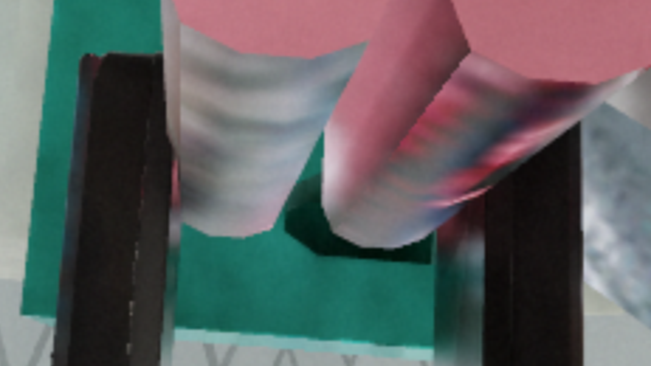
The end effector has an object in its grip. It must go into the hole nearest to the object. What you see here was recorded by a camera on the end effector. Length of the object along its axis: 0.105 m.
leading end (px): [286, 211]
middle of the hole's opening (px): [380, 216]
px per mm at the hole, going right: 8.6
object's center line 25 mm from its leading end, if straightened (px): [301, 181]
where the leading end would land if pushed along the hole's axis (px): [285, 211]
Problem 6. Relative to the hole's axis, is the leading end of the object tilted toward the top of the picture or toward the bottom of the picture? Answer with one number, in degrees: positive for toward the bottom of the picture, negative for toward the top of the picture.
1
